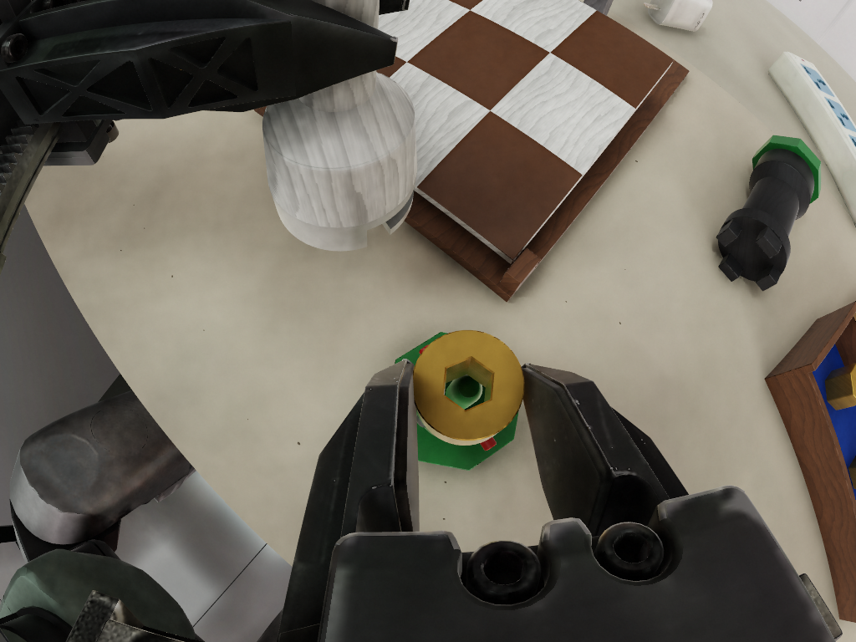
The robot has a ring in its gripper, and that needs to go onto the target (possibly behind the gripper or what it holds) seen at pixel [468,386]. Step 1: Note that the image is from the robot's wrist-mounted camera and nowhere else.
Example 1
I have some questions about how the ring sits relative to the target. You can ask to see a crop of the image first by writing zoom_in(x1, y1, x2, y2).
zoom_in(390, 340, 530, 480)
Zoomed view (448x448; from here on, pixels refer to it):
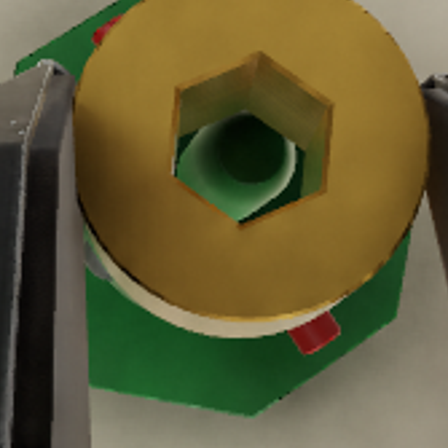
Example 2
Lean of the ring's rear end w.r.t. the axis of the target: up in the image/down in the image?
up
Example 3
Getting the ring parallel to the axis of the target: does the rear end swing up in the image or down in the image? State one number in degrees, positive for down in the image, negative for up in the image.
+2
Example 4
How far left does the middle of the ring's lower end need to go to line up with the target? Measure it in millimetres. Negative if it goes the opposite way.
-1.5
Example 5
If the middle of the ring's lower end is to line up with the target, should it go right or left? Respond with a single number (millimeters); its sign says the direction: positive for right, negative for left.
+1.5
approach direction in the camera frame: [-0.07, 0.31, 0.95]
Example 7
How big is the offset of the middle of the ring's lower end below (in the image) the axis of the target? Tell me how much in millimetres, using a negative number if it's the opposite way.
+3.1
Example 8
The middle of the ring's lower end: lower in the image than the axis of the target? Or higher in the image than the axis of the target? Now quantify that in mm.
3.1 mm lower
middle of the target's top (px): [250, 149]
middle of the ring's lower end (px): [237, 181]
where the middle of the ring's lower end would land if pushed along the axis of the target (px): [233, 185]
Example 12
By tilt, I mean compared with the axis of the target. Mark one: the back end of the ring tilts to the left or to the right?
left
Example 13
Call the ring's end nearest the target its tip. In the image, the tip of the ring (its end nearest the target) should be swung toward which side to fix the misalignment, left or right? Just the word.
left
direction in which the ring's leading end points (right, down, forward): [0.03, 0.35, 0.94]
